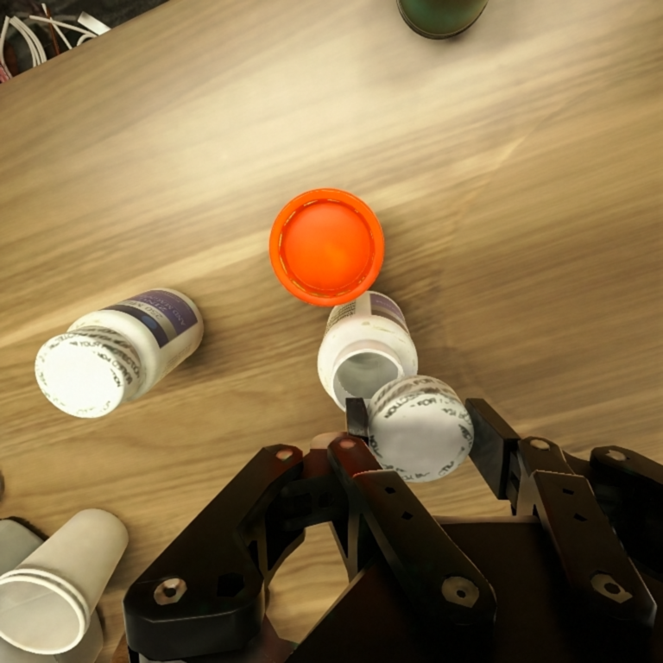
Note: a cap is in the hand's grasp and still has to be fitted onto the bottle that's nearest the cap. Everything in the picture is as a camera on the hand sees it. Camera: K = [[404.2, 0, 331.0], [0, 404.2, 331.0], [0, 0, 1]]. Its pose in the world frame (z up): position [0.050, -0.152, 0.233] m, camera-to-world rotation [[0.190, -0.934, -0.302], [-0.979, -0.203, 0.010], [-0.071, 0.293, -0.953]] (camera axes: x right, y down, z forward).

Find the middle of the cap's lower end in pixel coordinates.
(412, 415)
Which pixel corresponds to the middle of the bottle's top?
(367, 385)
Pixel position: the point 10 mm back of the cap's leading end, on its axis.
(417, 430)
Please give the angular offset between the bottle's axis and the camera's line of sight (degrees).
24.6
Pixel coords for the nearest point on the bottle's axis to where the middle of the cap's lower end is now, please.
(367, 388)
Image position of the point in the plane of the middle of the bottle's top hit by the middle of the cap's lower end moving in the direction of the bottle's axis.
(412, 412)
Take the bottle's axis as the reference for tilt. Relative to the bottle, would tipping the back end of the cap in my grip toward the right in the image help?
No
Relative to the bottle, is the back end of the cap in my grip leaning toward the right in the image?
Yes
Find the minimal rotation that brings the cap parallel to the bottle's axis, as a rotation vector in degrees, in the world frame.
[-5, 2, 0]
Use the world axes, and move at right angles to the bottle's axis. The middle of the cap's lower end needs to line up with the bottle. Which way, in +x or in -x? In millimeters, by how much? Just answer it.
8 mm +x
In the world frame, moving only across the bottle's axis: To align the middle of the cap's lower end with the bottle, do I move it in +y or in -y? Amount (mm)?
20 mm +y
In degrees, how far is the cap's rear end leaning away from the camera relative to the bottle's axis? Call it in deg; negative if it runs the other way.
3.9
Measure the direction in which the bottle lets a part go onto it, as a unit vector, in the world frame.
[0.00, 0.00, -1.00]
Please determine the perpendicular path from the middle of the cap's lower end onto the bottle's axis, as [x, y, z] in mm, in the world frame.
[8.0, 20.4, 0.0]
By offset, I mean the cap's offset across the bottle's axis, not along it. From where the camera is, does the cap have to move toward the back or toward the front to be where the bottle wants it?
front
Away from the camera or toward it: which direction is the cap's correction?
Toward the camera.
